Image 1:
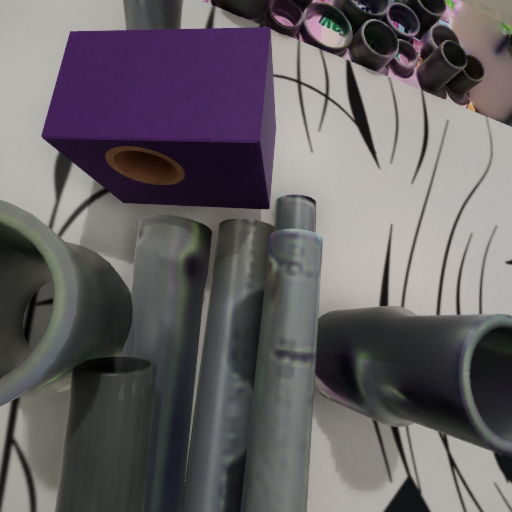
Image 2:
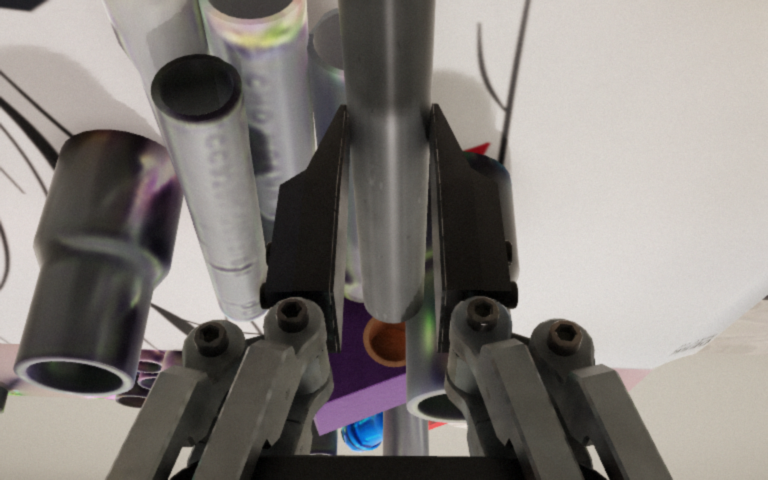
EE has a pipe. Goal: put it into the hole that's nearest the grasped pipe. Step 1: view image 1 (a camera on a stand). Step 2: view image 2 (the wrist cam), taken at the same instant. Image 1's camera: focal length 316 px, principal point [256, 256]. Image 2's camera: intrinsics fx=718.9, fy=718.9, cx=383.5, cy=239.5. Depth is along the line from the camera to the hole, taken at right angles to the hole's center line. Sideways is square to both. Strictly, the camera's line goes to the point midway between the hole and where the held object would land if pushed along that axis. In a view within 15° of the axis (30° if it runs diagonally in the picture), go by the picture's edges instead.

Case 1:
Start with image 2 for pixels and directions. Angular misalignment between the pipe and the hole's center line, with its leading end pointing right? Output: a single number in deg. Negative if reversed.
+4
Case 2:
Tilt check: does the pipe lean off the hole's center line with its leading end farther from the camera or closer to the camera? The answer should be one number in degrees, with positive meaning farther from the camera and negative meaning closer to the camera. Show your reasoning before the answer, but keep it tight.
If it were straight, the pipe would be seen about 26° from end-on
It's seen about 32° from end-on
Its back end leans 32 - 26 = 6° farther from the camera, so its leading end points closer to the camera
So: -6
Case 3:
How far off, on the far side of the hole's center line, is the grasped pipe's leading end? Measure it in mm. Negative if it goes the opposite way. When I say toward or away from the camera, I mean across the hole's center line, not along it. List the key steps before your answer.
Image 2: leading end at [393, 297], hole at [394, 337]
Image 1: leading end at [117, 364], hole at [146, 167]
Let g be the gap along the axis, d the offset away from image 2's camera, and s the offset to the right in image 2
s ≈ -1.8 mm
In image 2 it looks 12.5 mm out along the axis: 0.4 g + 0.92 d + 0.01 s = 12.5
In image 1 it looks 48.7 mm out along the axis: 0.9 g + 0.43 d + 0.01 s = 48.7
Solving: g = 60.1 mm, d = -12.5 mm
So: -12.5
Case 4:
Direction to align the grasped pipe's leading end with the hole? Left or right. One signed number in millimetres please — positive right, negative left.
+1.8
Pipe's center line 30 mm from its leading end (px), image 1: [102, 494]
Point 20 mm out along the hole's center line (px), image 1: [135, 225]
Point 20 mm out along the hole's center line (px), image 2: [396, 316]
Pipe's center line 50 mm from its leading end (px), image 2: [391, 196]
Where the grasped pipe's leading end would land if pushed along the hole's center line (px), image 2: [386, 366]
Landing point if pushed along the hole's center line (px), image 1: [155, 151]
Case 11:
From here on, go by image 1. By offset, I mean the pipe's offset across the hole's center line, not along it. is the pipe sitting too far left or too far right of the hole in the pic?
too far right
